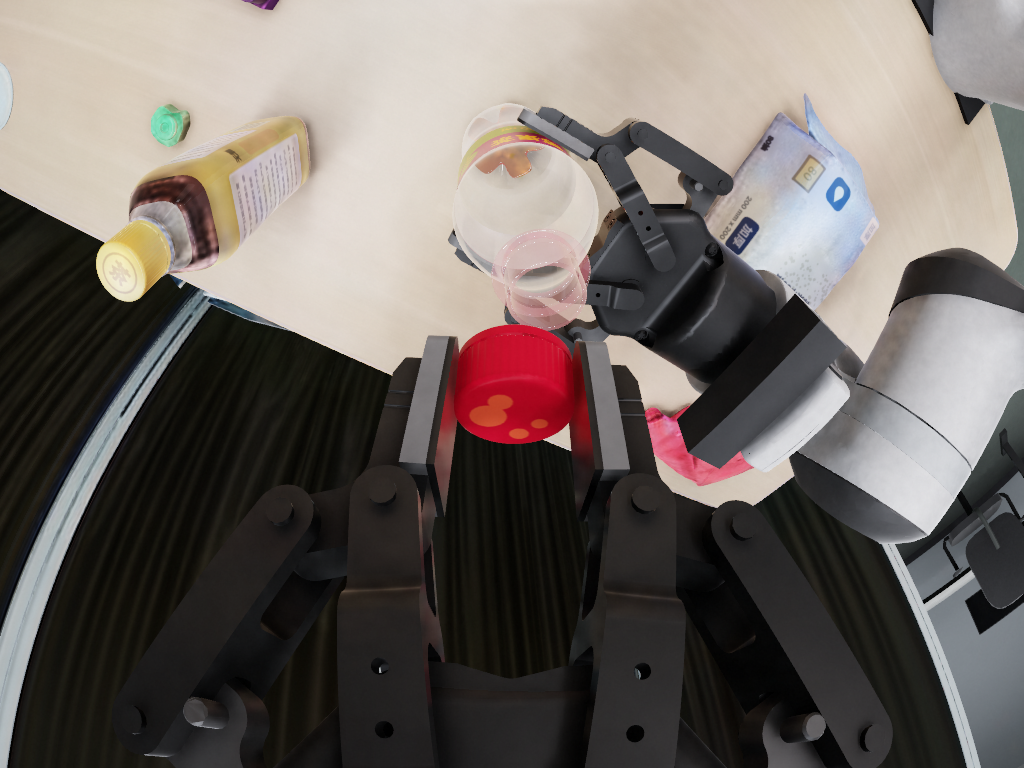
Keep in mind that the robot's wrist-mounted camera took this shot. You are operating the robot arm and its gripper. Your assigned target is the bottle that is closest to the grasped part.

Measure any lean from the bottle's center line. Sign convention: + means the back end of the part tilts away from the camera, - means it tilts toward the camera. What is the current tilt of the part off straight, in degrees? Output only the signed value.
+9
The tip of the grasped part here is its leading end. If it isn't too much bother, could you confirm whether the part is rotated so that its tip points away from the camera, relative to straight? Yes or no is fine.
No
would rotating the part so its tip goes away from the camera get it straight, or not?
yes
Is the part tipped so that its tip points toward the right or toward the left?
Its tip points toward the right.
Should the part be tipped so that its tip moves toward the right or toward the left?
Its tip should move toward the left.
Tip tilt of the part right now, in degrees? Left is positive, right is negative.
-7°
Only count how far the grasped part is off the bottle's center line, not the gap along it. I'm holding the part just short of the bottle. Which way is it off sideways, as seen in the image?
Left.
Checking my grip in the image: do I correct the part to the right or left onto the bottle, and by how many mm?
Right, 13 mm
